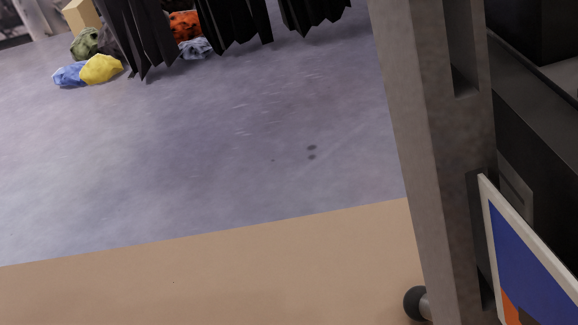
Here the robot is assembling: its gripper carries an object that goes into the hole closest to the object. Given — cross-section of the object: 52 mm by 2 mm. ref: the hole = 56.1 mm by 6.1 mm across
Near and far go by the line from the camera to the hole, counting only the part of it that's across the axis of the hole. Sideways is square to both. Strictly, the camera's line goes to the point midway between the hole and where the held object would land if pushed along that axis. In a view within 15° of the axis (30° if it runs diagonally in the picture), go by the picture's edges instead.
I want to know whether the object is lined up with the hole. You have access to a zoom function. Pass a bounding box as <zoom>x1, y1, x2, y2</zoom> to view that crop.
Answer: <zoom>258, 5, 578, 325</zoom>
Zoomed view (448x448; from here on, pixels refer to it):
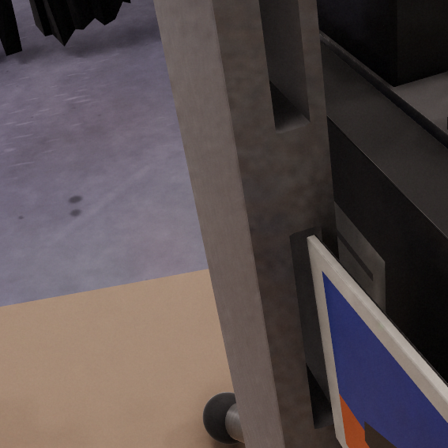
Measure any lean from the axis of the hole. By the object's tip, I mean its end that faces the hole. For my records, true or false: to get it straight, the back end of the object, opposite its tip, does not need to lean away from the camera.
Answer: False
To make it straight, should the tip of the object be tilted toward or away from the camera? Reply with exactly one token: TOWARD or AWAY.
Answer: TOWARD
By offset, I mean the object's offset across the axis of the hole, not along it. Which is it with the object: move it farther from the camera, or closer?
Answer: Move it farther from the camera, 1 mm.
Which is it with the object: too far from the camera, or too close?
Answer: Too close to the camera, 1 mm.
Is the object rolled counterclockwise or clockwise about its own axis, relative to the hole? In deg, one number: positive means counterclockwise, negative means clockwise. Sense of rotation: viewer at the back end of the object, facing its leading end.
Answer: 0
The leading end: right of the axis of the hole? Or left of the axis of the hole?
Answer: right
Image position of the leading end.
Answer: [326, 342]
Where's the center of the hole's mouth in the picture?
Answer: [317, 337]
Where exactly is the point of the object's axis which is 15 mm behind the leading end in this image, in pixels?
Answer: [360, 390]
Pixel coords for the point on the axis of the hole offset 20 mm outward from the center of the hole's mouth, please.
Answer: [362, 407]
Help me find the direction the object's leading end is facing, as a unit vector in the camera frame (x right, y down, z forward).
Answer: [-0.11, -0.45, 0.89]
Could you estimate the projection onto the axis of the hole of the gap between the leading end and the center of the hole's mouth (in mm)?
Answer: 4
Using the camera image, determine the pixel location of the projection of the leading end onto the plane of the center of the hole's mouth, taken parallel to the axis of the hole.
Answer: [318, 331]
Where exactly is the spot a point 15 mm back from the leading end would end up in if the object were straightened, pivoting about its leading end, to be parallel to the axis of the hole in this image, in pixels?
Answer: [361, 396]
